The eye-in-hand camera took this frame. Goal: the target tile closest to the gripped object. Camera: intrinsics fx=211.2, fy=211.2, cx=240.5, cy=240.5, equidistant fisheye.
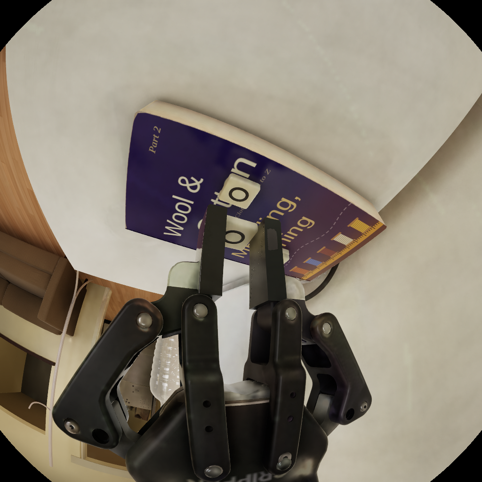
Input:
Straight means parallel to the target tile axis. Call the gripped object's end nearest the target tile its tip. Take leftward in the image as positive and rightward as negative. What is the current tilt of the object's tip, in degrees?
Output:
4°
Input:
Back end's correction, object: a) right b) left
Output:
b
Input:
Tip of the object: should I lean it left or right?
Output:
Right.
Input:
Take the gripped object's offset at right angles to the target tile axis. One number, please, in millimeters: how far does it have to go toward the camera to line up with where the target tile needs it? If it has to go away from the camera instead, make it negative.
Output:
+2.7 mm
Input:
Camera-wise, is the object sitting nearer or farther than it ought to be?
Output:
farther
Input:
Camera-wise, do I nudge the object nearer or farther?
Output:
nearer
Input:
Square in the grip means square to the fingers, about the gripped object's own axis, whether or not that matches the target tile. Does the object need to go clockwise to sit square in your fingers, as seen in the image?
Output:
No
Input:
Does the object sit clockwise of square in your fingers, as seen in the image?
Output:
Yes
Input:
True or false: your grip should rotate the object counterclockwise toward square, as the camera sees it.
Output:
True
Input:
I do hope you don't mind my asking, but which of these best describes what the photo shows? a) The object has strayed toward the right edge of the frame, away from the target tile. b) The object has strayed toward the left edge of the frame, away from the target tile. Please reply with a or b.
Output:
b
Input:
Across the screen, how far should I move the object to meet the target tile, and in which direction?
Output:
1.7 mm to the right
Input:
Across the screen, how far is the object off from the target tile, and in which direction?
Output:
1.7 mm to the left
